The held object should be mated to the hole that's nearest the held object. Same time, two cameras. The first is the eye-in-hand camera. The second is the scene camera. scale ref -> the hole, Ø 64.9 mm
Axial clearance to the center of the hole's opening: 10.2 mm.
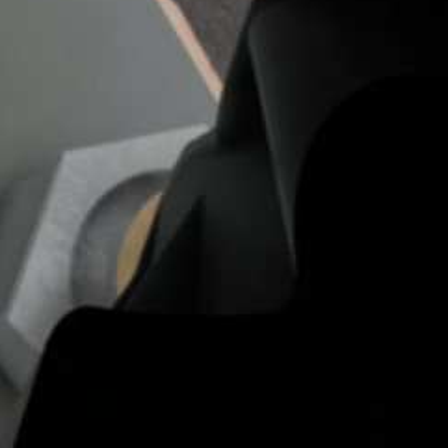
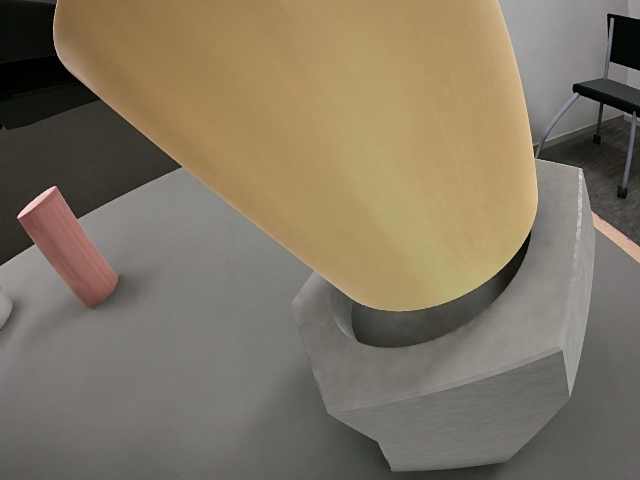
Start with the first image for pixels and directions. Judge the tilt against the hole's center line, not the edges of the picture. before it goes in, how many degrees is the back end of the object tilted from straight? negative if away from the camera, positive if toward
-4.6°
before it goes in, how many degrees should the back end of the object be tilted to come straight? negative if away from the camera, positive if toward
+4.6°
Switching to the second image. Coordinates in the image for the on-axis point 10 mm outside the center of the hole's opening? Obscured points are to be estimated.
(404, 221)
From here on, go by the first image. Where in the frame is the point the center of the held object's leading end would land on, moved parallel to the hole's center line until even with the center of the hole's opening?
(193, 273)
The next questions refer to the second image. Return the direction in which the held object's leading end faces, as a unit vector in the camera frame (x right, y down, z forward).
[0.57, 0.66, 0.49]
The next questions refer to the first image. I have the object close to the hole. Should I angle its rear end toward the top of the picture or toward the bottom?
Top
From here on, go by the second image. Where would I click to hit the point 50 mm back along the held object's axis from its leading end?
(314, 40)
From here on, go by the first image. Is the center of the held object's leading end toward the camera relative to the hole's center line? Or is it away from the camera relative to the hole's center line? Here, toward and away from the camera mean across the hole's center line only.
away
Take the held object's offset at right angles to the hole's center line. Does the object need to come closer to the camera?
Yes.
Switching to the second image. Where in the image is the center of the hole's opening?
(421, 246)
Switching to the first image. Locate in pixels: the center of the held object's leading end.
(204, 273)
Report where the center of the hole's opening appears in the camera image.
(170, 269)
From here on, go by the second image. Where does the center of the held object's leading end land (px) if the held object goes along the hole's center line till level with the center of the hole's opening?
(444, 243)
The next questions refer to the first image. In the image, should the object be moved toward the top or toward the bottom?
Top
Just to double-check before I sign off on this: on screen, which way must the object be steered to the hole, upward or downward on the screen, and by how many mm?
Upward, 1.6 mm
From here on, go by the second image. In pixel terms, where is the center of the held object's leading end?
(428, 216)
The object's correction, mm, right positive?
-6.1 mm
